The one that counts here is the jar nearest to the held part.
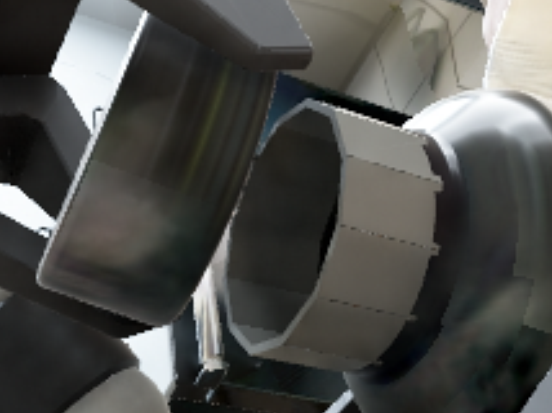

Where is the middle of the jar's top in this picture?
(278, 223)
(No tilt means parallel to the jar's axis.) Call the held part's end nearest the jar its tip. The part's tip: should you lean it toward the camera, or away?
away
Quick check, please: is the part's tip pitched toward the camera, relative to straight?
Yes
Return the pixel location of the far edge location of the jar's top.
(233, 210)
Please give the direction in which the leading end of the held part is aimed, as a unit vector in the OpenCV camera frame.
[0.89, 0.38, 0.24]
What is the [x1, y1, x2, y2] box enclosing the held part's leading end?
[162, 45, 281, 330]
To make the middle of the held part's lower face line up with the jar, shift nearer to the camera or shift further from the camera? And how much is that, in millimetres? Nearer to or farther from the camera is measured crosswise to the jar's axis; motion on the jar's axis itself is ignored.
nearer, 1 mm
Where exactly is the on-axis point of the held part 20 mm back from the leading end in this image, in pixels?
(96, 136)
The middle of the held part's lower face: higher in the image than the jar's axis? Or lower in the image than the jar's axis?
higher
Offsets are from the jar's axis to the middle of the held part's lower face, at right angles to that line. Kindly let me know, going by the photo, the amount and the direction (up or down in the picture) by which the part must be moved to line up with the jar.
Down, 4 mm
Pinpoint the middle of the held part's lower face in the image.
(220, 183)
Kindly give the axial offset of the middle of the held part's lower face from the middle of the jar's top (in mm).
11 mm
